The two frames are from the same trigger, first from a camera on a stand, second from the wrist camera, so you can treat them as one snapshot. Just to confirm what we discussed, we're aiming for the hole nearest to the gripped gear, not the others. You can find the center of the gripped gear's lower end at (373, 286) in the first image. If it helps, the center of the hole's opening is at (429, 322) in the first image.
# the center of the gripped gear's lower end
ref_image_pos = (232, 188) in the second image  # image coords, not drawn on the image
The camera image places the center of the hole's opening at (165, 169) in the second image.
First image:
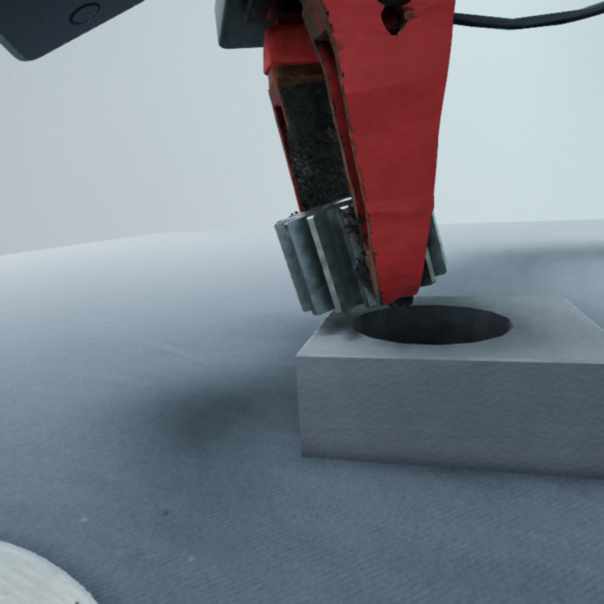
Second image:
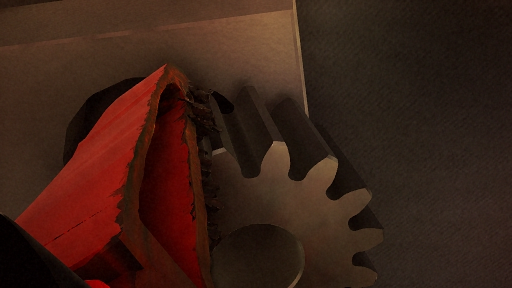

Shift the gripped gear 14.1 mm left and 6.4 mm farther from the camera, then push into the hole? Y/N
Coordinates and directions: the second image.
No. Tilt the gripped gear's tail end 11.1° left and 9.6° farther from the camera, pivoting on its leading end. Then make that move, and slide it straight in.
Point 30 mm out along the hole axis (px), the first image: (428, 214)
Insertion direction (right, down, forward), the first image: [0.06, 0.98, 0.21]
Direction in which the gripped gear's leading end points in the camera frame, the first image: [0.30, 0.93, 0.22]
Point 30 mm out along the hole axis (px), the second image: (135, 268)
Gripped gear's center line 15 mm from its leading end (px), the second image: (245, 230)
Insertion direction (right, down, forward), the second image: [0.04, -0.53, 0.85]
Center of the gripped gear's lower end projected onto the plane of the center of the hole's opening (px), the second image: (236, 159)
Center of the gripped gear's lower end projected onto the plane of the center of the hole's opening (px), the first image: (373, 322)
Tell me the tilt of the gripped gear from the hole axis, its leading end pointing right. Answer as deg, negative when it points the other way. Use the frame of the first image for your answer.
+14.0
